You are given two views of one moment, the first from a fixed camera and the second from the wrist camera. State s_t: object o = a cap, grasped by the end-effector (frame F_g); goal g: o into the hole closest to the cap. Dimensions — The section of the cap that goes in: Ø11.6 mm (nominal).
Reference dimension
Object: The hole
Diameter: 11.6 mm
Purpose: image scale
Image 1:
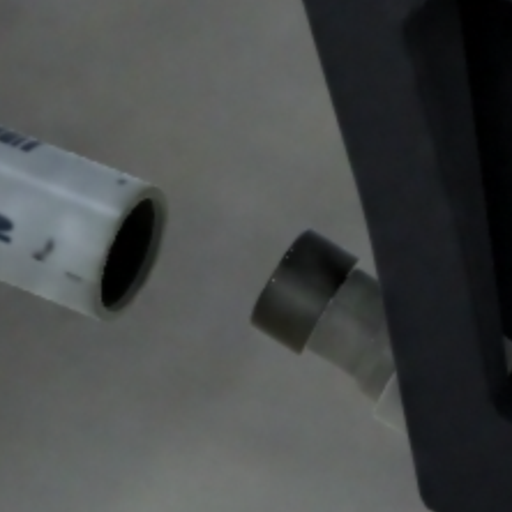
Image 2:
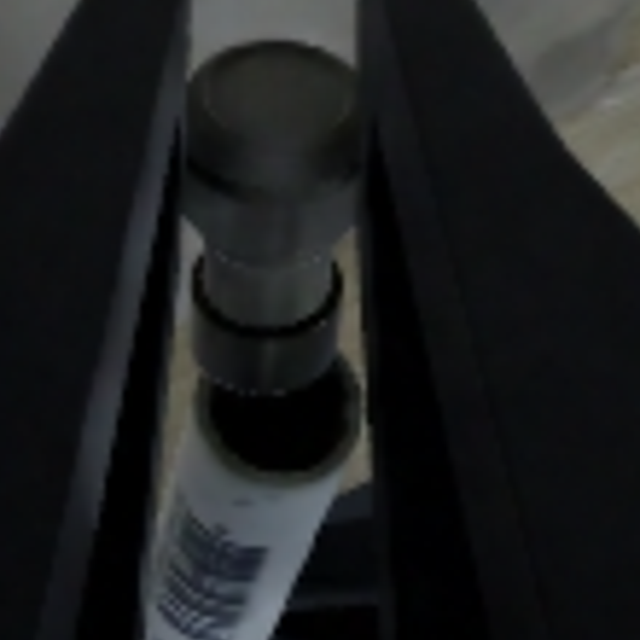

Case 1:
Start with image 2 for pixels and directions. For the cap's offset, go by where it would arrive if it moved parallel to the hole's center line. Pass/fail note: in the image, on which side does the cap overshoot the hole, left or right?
Left
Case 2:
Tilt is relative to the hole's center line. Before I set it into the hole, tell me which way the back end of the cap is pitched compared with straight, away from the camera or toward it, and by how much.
Away from the camera by 12.9°
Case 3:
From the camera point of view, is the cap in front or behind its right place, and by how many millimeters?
In front, 2.8 mm
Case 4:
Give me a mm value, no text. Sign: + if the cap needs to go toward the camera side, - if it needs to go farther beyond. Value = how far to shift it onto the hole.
-2.8
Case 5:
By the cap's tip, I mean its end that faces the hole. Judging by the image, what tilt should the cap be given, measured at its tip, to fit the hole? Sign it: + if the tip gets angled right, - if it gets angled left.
-10.9°
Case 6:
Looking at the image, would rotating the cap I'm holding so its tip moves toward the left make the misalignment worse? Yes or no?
No
